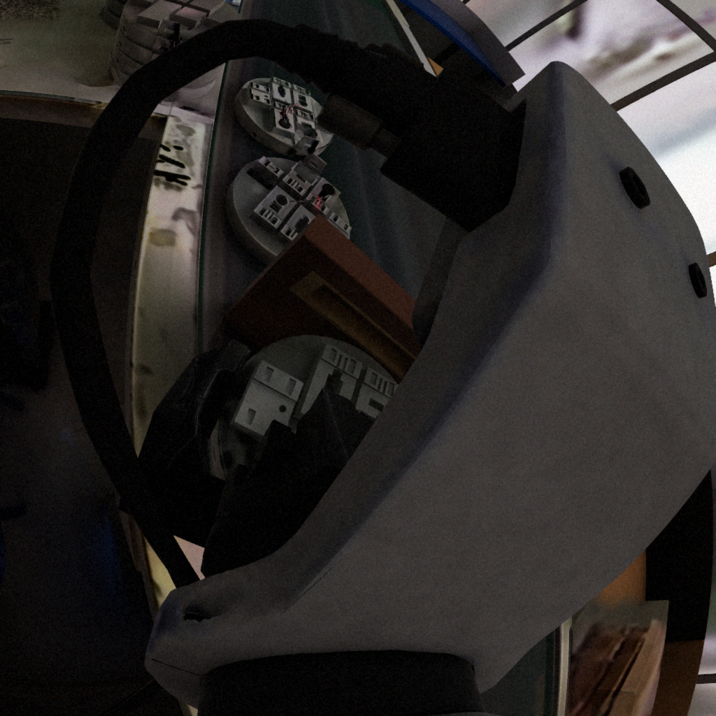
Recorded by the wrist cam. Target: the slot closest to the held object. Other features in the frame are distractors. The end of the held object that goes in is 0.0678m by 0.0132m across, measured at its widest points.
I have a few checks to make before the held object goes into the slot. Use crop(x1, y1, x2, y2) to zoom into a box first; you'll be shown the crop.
crop(270, 220, 490, 440)
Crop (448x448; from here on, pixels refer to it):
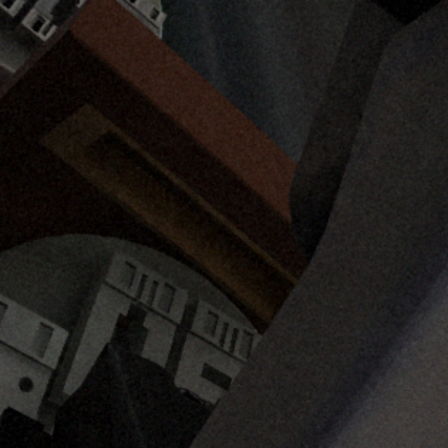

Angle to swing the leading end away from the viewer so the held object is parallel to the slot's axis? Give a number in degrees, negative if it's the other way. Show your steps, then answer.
If it were straight, the held object would be seen about 57° from end-on
It's seen about 55° from end-on
Its rear end leans 57 - 55 = 2° toward the viewer, so its leading end points away from the viewer
Final answer: -2

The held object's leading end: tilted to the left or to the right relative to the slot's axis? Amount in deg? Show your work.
Leading end at [174, 274]
20 mm back along its center line: [154, 337]
If it were straight, that would be at [149, 337]
The difference has a component of 5.2 px to the right
At about 4.03 px/mm, that's 5.2 / 4.03 = 1.3 mm
Its rear end leans asin(1.3 / 20) = 4° that way, so its leading end points to the left
Final answer: 4° left

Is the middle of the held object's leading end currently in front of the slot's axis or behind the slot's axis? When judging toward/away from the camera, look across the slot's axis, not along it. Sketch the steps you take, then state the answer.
Leading end at [174, 274], slot at [198, 233]
Gap along the axis ≈ 4.2 mm
Pushed straight in, it lands at [178, 261]
Its miss has a component of 33.3 px away from the viewer
Scale that way ≈ 2.25 px/mm
Offset = 33.3 / 2.25 = 14.8 mm
Final answer: behind

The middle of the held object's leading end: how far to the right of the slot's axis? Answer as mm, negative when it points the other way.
-2.1

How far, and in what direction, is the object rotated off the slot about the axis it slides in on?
7 degrees counterclockwise

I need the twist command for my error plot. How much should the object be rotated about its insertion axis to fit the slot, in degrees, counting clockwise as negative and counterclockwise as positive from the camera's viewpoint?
-7°
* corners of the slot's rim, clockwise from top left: [69, 158], [109, 128], [317, 304], [270, 320]
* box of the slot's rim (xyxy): [69, 128, 317, 320]
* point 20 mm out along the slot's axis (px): [173, 297]
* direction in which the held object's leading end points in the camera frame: [0.24, -0.79, 0.57]
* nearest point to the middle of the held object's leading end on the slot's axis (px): [193, 246]
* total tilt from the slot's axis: 4°
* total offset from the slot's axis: 14.9 mm
